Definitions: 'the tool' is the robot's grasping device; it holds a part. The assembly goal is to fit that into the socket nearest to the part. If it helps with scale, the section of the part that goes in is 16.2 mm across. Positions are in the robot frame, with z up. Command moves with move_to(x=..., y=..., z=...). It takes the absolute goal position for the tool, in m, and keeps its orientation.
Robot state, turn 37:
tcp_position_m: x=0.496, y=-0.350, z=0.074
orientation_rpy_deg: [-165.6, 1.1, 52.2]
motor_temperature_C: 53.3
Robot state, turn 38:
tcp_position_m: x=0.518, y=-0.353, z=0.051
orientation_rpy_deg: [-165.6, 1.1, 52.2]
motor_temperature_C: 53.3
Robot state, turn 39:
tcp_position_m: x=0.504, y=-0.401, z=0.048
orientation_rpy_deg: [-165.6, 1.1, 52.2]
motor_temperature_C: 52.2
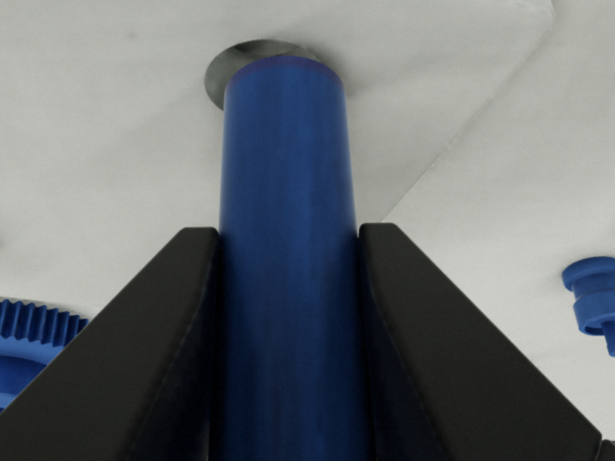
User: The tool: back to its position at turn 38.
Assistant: move_to(x=0.518, y=-0.353, z=0.051)
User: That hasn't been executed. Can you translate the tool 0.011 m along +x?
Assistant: move_to(x=0.515, y=-0.401, z=0.048)
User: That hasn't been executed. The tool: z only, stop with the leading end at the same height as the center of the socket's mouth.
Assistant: move_to(x=0.504, y=-0.401, z=0.044)
